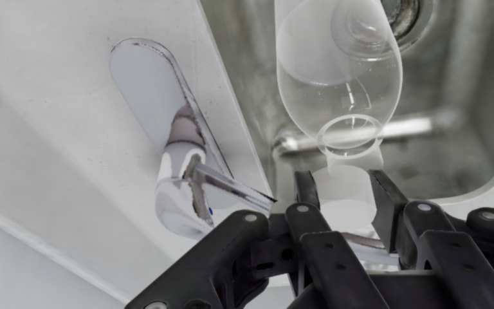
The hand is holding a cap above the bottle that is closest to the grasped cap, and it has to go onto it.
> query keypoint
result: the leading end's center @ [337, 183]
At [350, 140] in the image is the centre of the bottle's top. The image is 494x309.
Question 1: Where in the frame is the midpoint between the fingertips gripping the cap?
[336, 188]

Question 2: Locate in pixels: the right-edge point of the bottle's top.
[384, 134]

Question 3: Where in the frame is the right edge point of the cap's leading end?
[370, 179]

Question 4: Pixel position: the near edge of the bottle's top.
[346, 117]

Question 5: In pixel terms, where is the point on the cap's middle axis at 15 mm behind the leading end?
[341, 212]

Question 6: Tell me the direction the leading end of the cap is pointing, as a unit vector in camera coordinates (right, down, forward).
[0.03, -0.79, 0.61]

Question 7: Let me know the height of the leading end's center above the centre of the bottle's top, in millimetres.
27 mm

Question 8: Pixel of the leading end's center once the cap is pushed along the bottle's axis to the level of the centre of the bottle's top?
[330, 139]

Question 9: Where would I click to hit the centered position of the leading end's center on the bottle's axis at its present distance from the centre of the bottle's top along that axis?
[358, 184]

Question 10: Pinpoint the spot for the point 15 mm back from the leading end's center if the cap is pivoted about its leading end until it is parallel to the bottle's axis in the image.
[341, 212]

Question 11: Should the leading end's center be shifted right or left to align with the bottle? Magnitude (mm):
Right, 10 mm

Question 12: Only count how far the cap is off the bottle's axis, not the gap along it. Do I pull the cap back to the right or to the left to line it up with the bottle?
right

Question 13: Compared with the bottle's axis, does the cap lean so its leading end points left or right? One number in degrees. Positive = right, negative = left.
0
